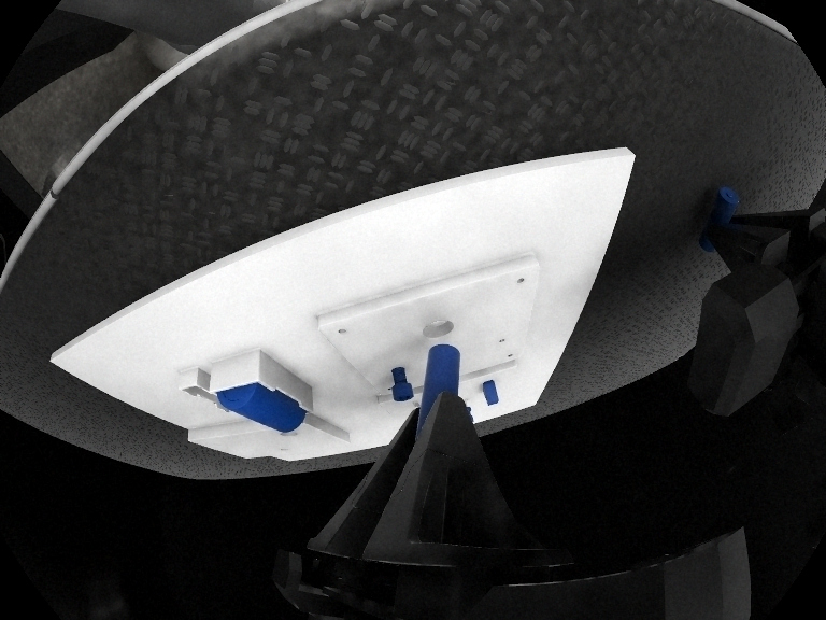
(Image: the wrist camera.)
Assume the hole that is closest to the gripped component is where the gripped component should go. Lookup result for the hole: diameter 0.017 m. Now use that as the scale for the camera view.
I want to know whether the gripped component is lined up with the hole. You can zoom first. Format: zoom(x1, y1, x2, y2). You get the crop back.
zoom(380, 290, 500, 410)
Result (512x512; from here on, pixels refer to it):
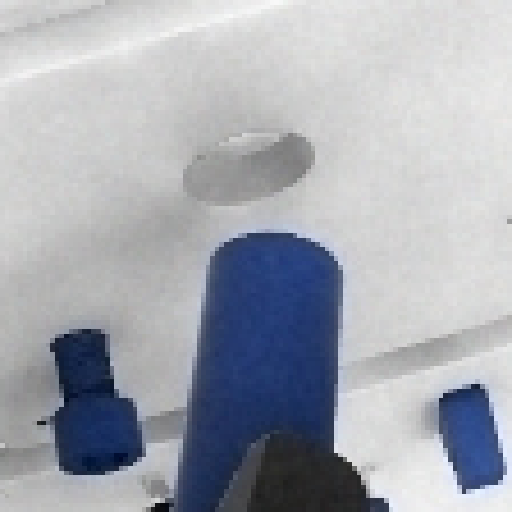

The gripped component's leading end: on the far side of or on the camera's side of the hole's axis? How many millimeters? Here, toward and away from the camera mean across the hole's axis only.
camera's side, 6.1 mm

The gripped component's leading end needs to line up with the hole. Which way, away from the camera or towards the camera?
away

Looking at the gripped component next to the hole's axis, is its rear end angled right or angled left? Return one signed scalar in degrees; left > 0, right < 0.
+16

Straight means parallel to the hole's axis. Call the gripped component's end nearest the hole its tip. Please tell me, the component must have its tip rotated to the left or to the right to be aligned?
To the left.

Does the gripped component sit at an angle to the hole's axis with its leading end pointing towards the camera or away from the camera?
away
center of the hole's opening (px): [249, 170]
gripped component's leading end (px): [275, 274]
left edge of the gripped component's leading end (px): [208, 278]
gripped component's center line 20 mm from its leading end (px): [260, 415]
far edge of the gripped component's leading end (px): [281, 317]
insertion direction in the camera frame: [-0.19, -0.81, 0.56]
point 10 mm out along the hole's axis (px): [268, 238]
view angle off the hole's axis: 61°
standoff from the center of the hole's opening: 17.7 mm
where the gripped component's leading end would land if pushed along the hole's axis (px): [240, 147]
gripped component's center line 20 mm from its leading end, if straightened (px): [317, 432]
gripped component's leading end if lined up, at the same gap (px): [283, 293]
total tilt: 23°
